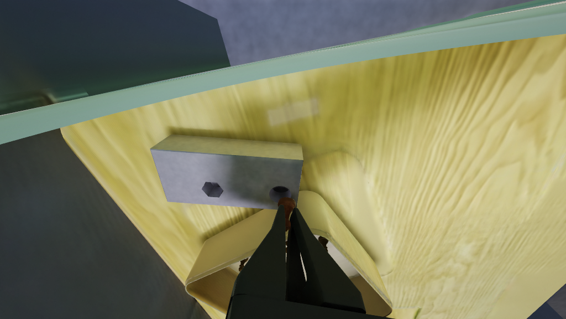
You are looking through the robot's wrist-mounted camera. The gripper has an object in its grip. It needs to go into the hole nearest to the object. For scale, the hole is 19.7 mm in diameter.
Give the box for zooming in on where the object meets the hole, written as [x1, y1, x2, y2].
[240, 160, 340, 260]
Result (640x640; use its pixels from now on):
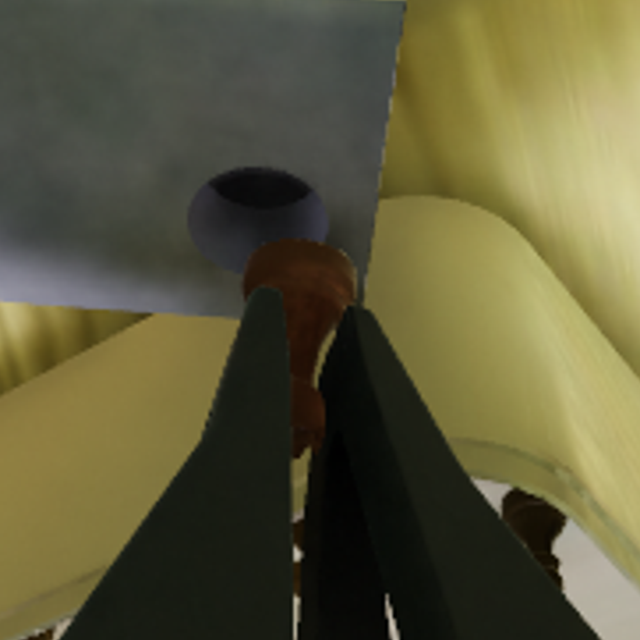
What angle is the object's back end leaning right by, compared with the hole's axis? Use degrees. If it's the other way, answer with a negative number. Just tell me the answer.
-3
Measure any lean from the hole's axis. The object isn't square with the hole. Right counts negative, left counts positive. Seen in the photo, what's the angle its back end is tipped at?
3°
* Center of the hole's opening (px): (257, 223)
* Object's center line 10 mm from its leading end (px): (294, 335)
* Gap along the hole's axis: 5.0 mm
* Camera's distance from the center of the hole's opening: 16.6 cm
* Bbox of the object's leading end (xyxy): [244, 237, 356, 303]
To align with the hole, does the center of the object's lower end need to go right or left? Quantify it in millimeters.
Left, 6.2 mm
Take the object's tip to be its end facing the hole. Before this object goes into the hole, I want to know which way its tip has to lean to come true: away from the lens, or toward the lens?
Away from the lens
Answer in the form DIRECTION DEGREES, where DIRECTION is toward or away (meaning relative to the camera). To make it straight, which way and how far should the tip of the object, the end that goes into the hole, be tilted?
away 12
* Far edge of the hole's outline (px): (255, 276)
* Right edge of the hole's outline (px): (328, 226)
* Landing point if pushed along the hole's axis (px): (300, 246)
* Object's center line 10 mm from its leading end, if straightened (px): (299, 325)
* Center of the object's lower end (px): (300, 271)
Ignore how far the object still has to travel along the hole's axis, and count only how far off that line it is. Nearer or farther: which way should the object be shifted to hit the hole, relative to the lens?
Nearer
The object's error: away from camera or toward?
Away from the camera.
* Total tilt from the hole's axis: 13 degrees
